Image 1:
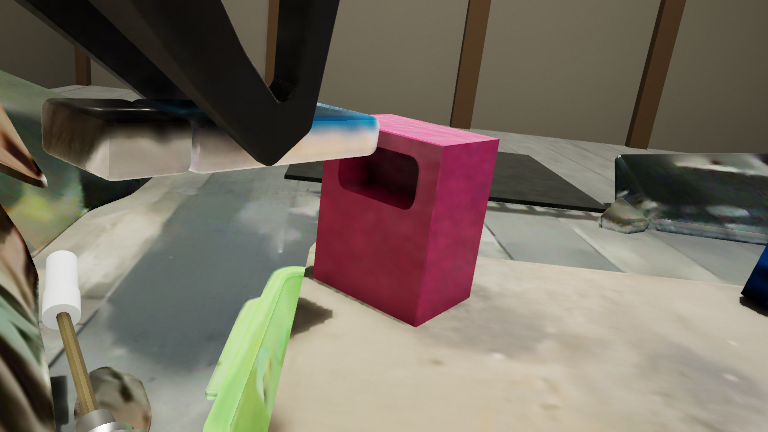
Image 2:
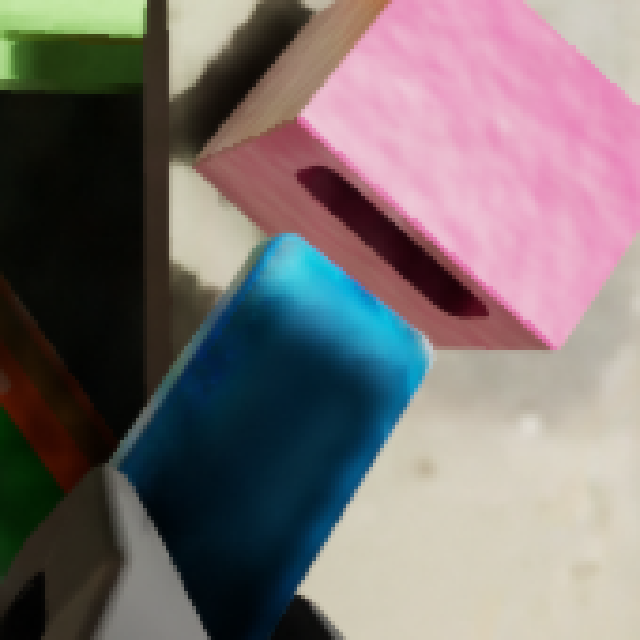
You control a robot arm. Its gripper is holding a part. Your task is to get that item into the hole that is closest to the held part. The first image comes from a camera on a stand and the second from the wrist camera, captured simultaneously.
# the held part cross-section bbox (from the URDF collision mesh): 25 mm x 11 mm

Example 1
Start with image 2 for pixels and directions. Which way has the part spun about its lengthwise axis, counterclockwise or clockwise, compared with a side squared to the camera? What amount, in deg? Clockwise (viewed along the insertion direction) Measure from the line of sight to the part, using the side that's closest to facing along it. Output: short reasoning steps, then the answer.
Across its leading end, its midline runs from [277, 227] to [429, 347]
Square to the camera, that would run from [271, 231] to [437, 344]
So it's rolled about 16° clockwise
Answer: 16° clockwise
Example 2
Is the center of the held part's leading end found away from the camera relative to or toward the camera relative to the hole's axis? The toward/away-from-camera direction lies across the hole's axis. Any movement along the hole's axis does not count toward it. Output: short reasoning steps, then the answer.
Image 2: leading end at [353, 287], hole at [389, 243]
Image 1: leading end at [346, 128], hole at [376, 173]
Let g be the gap along the axis, d the offset away from image 2's camera, and s the offset to the right in image 2
s ≈ -0.3 mm
In image 2 it looks 7.0 mm out along the axis: 0.96 g + 0.28 d = 7.0
In image 1 it looks -14.0 mm across the axis (down is positive): 0.99 d + 0.12 s = -14.0
Solving: g = 11.4 mm, d = -14.1 mm
Answer: Toward
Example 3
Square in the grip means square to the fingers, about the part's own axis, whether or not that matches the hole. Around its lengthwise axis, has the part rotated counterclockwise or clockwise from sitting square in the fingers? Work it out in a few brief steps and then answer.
Across its leading end, its midline runs from [277, 227] to [429, 347]
Square in the fingers, that would run from [282, 226] to [423, 347]
So it's rolled about 8° counterclockwise
Answer: Counterclockwise
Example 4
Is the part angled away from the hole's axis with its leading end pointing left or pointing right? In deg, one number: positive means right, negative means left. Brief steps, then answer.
Leading end at [353, 287]
30 mm back along its center line: [216, 503]
If it were straight, that would be at [201, 491]
The difference has a component of 18.7 px right
At about 8.88 px/mm, that's 18.7 / 8.88 = 2.1 mm
Its back end leans asin(2.1 / 30) = 4° that way, so its leading end points left
Answer: -4
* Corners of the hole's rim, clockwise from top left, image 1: [342, 136], [420, 158], [412, 212], [336, 186]
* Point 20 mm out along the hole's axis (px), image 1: [330, 181]
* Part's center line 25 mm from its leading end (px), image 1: [284, 130]
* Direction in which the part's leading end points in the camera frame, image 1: [0.56, -0.15, 0.82]
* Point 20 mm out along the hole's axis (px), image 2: [300, 363]
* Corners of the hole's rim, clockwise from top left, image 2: [287, 173], [325, 161], [499, 317], [449, 318]
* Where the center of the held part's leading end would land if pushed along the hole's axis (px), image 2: [406, 216]
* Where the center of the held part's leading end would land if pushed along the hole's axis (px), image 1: [371, 126]
